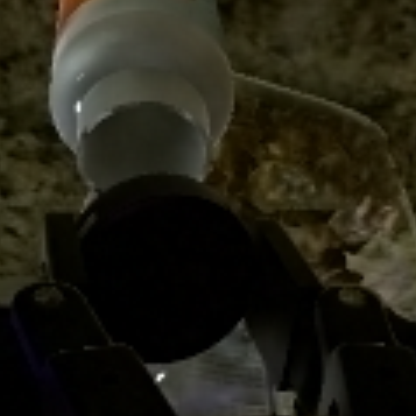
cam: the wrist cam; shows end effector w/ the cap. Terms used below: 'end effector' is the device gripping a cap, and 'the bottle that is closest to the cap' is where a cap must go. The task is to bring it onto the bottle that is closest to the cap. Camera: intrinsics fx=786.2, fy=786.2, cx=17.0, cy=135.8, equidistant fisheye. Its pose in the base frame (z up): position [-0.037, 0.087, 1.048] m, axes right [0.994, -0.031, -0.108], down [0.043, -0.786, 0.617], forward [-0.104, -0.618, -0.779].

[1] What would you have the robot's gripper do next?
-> Tilt the cap's rear end 10.3 degrees left and 19.4 degrees to the far side, pivoting on its leading end. Move the cap 2 mm left and 3 mm to the near side. Then push it straight on.

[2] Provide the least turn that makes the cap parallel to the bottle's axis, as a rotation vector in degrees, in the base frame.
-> [20, -9, 0]

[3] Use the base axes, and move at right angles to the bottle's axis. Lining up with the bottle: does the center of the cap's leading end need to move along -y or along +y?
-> +y

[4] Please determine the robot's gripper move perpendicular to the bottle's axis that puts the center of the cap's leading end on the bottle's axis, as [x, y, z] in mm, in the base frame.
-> [-2.1, 3.1, 0.0]

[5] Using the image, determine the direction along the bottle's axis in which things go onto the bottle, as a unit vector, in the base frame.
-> [0.00, 0.00, -1.00]

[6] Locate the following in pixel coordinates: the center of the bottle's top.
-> x=144, y=157

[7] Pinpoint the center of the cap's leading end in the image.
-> x=153, y=256

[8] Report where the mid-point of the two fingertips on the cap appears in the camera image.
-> x=157, y=254

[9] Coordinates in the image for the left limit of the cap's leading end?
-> x=64, y=265

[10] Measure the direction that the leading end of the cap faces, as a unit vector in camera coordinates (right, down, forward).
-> [-0.03, -0.31, 0.95]

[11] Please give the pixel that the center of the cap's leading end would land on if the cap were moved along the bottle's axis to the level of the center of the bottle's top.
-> x=151, y=167
